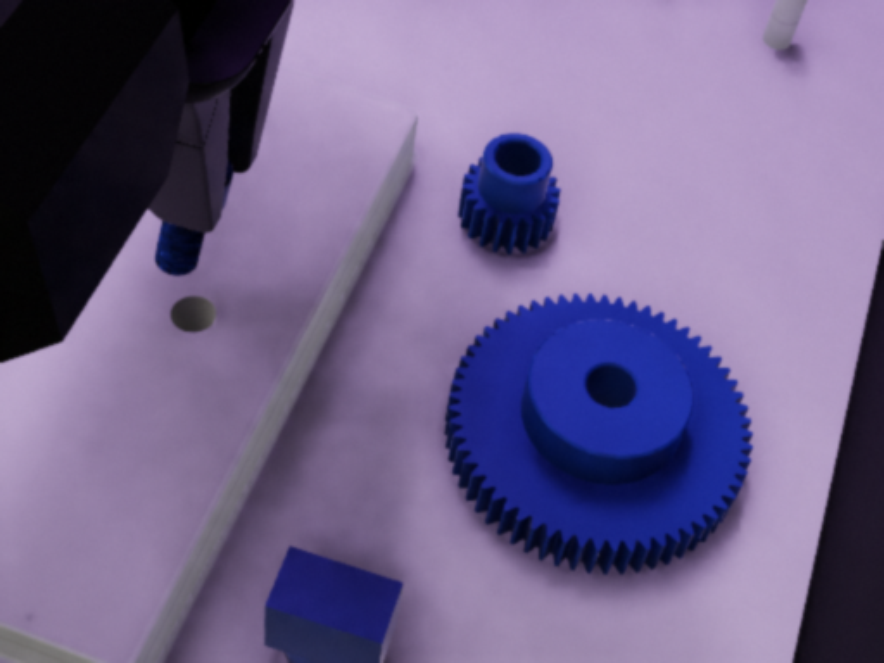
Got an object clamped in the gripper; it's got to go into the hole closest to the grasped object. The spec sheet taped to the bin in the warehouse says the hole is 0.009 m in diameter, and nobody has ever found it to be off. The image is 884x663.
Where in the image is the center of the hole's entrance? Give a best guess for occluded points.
[193, 313]
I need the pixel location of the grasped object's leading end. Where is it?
[176, 259]
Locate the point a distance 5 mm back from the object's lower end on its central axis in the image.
[179, 244]
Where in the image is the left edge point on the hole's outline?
[170, 314]
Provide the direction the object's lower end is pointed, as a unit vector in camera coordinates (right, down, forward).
[-0.28, 0.56, 0.78]
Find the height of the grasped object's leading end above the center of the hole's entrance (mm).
17.4
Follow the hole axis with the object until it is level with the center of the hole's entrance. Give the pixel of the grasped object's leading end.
[179, 313]
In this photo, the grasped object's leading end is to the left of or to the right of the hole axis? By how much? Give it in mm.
2.8 mm left
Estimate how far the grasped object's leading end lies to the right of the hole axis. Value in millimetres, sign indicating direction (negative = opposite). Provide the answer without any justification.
-2.8
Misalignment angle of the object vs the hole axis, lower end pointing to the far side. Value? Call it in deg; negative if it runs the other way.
3
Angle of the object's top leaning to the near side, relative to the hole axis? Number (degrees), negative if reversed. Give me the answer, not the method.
3
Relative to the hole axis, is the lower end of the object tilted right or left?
Left
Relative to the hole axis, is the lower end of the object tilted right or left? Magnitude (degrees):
10 deg left
